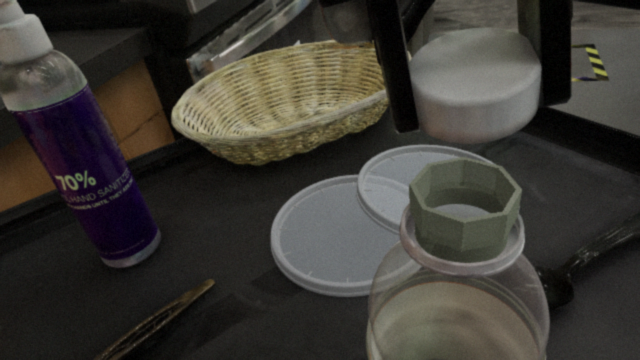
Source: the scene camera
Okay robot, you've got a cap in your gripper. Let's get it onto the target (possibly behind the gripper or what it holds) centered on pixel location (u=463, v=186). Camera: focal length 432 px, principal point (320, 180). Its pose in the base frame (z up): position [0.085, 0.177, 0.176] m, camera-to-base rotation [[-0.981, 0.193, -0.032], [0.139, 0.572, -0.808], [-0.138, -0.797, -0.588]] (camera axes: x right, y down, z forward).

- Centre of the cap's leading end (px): (472, 102)
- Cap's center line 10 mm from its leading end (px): (471, 73)
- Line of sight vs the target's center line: 52 degrees
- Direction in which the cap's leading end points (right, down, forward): [0.27, 0.65, 0.71]
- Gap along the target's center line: 15.2 mm
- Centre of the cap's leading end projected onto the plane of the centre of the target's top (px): (468, 147)
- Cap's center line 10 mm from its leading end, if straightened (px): (474, 69)
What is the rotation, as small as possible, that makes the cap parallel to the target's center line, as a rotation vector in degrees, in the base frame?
[9, -9, 0]
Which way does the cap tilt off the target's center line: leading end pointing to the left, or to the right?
Right
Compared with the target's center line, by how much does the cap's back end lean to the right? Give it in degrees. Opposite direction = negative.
-4
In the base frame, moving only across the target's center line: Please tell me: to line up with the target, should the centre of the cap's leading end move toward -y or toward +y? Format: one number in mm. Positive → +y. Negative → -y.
17.7
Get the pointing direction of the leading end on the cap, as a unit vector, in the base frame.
[-0.16, -0.16, -0.97]
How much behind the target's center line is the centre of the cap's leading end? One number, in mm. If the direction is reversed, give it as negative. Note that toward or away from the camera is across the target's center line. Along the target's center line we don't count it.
19.8
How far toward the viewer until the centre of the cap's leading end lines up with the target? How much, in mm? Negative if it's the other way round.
19.8
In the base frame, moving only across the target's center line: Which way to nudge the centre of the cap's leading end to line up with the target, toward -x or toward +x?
+x
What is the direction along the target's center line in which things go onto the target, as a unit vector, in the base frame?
[0.00, 0.00, -1.00]
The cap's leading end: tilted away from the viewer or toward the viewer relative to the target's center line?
Away
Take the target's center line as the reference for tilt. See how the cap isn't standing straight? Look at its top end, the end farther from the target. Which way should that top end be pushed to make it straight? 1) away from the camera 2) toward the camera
1
